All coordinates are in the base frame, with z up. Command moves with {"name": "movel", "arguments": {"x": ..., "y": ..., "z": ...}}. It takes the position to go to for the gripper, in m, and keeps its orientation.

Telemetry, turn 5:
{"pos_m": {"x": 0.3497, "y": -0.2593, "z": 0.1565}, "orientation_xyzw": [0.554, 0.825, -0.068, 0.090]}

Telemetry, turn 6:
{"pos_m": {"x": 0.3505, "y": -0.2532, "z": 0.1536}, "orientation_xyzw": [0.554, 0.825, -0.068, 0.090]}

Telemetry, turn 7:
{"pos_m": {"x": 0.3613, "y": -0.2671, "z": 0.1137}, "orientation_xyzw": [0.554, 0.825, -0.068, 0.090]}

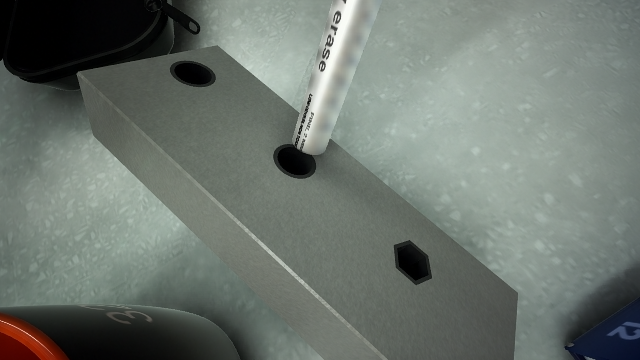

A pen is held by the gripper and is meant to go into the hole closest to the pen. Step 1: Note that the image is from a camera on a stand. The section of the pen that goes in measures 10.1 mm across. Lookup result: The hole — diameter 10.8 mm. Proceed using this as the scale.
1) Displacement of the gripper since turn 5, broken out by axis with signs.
{"x": 0.0116, "y": -0.0078, "z": -0.0428}
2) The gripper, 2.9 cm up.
{"name": "movel", "arguments": {"x": 0.3613, "y": -0.2671, "z": 0.1427}}
